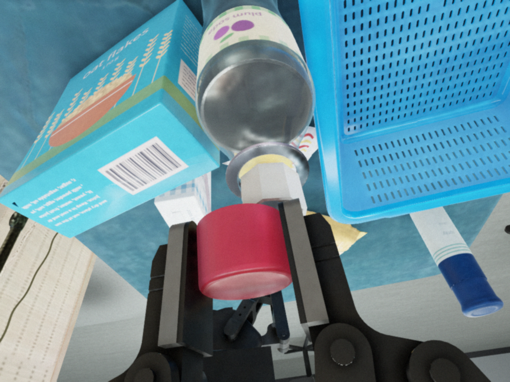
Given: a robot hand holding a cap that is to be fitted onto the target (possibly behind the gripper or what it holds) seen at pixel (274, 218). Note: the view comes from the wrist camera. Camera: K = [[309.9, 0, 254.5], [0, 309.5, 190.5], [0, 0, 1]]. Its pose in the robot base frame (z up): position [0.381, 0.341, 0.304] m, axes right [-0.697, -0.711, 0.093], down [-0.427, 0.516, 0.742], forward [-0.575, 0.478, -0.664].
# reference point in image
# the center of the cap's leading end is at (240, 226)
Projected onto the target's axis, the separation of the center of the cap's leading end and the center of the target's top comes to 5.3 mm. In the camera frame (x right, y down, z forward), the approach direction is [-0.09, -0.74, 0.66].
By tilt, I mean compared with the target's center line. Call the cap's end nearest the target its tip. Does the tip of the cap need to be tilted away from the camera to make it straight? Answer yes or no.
yes
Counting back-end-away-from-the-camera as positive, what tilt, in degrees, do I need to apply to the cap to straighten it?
-8 degrees
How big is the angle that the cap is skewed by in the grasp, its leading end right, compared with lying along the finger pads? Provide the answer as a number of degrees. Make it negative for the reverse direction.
-1
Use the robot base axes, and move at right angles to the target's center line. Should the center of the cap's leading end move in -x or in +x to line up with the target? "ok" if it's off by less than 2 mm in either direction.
-x
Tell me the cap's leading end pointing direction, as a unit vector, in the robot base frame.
[0.13, -0.07, -0.99]
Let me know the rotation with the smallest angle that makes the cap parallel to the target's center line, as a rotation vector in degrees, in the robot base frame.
[4, 8, 0]
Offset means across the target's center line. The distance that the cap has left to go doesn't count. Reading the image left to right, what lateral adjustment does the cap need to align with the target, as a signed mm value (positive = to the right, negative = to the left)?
+12 mm
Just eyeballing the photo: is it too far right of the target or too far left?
It's too far left.
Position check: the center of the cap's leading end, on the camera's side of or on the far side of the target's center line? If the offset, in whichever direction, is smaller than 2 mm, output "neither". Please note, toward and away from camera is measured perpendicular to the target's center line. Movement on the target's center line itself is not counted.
camera's side
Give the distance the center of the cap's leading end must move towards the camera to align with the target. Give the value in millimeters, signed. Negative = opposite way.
-5
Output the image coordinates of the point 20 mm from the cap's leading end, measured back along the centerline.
(247, 284)
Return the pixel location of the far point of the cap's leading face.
(244, 243)
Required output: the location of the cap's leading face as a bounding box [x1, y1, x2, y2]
[196, 203, 283, 244]
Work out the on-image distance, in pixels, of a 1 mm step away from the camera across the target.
1.6
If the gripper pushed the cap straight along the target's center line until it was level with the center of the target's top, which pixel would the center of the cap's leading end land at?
(239, 214)
